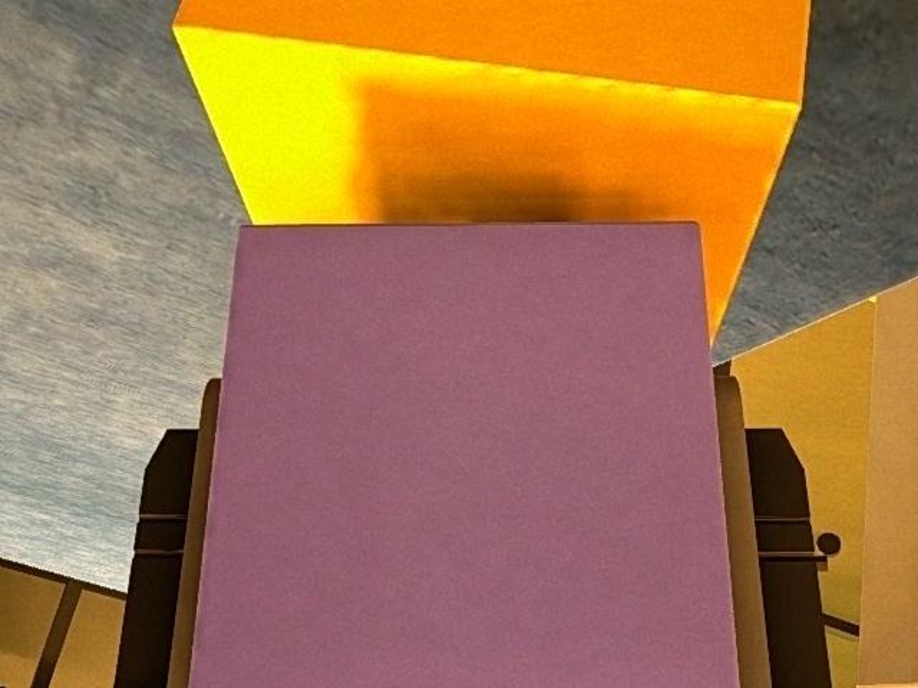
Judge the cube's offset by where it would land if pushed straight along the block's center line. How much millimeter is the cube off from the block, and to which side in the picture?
1.1 mm to the right

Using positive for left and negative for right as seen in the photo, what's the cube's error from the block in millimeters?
-1.1 mm

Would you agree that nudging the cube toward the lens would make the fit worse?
Yes

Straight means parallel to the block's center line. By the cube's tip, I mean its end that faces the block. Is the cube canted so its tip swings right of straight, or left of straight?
Left

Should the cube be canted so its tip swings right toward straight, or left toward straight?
Right
